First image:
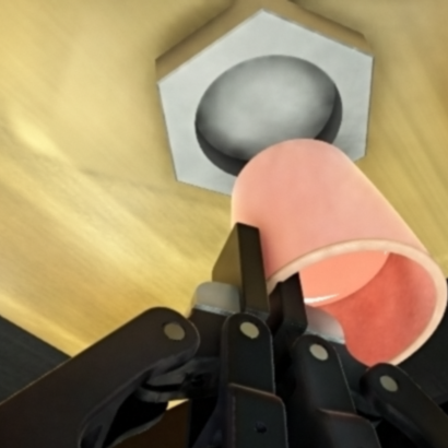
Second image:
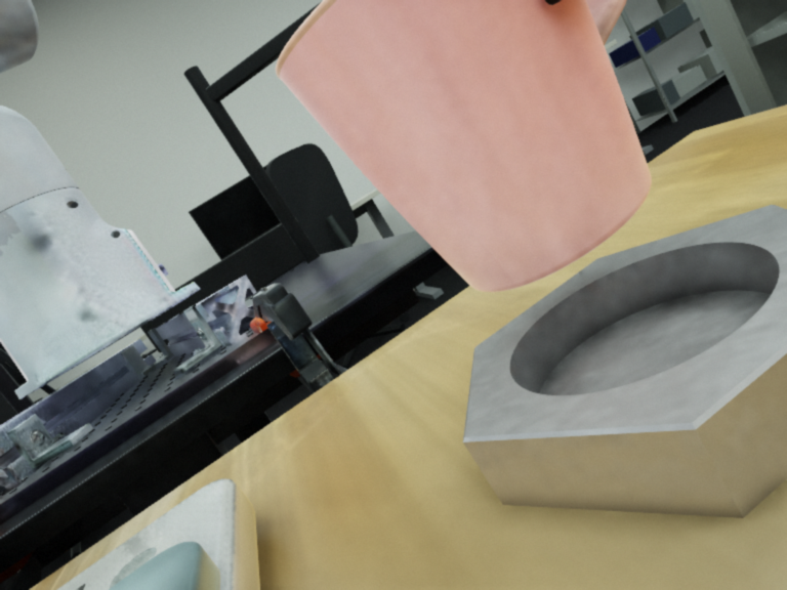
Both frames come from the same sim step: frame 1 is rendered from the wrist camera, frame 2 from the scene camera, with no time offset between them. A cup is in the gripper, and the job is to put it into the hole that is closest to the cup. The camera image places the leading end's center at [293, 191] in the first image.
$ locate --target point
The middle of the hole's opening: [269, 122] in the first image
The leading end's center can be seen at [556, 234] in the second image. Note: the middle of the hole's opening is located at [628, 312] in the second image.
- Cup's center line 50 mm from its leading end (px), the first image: [330, 284]
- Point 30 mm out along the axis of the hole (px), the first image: [282, 174]
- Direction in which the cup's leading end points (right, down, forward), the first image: [-0.18, -0.64, 0.74]
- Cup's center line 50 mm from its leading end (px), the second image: [438, 49]
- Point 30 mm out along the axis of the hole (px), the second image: [561, 187]
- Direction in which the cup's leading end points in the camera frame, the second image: [0.58, 0.78, 0.23]
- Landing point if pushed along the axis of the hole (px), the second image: [590, 294]
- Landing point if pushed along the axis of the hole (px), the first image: [285, 162]
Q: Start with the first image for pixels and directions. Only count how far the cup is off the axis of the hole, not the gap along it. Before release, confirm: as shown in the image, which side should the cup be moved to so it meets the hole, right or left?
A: Left
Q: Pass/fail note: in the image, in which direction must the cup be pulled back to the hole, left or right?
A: Left
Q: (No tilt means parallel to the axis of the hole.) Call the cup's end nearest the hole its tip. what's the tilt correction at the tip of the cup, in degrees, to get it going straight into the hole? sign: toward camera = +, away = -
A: +4°
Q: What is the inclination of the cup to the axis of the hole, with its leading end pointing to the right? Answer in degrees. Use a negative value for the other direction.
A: -4
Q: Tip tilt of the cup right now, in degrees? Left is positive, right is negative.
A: +4°
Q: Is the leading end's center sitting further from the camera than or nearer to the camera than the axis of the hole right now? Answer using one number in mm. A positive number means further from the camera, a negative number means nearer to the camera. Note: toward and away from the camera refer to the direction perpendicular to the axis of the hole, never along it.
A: 20.4
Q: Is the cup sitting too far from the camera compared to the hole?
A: Yes
